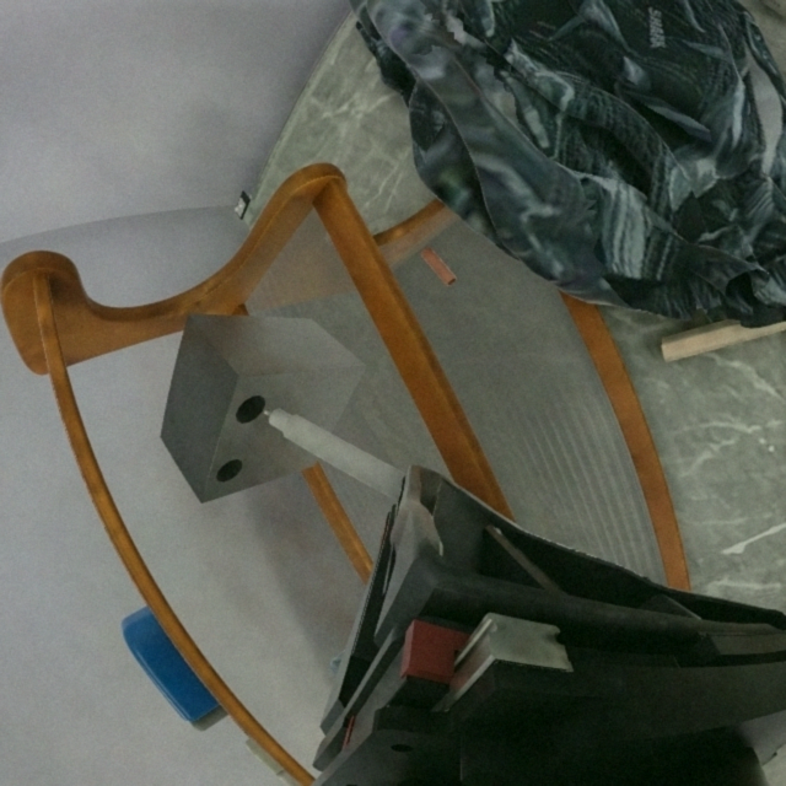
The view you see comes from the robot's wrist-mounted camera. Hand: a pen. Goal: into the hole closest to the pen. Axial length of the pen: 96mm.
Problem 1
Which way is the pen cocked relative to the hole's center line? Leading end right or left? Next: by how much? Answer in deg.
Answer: 15° left

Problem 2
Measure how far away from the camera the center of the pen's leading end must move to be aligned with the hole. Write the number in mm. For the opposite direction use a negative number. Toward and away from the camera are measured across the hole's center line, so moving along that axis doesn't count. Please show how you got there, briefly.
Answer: Leading end at (265, 410), hole at (250, 409)
Gap along the axis ≈ 2.0 mm
Pushed straight in, it lands at (262, 407)
Its miss has a component of 5.9 px away from the camera
Scale that way ≈ 1.43 px/mm
Offset = 5.9 / 1.43 = 4.1 mm
Answer: -4.1
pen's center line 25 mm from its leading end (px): (313, 438)
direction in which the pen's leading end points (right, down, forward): [-0.86, -0.40, 0.32]
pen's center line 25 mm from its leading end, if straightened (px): (302, 452)
